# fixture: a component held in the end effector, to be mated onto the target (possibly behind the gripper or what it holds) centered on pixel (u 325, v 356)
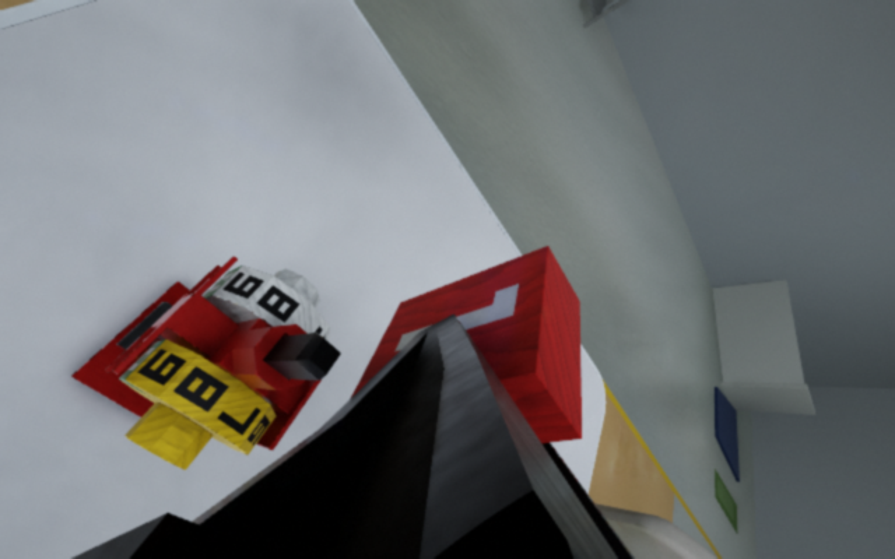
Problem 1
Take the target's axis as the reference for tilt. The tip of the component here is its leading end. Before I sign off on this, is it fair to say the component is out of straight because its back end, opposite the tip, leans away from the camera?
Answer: Yes

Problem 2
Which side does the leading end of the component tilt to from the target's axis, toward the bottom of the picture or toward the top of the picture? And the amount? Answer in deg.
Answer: 12 degrees down

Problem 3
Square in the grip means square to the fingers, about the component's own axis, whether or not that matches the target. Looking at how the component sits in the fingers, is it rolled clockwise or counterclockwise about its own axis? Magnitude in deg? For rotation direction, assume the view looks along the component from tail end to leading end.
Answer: 1 degree counterclockwise

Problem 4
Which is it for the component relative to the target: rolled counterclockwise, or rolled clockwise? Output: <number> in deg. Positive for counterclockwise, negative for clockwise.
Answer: 1
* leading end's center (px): x=396, y=373
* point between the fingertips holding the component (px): x=467, y=350
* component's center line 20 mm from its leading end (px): x=455, y=357
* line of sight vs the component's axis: 49 degrees
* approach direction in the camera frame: [-0.71, 0.15, 0.69]
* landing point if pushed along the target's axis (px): x=326, y=372
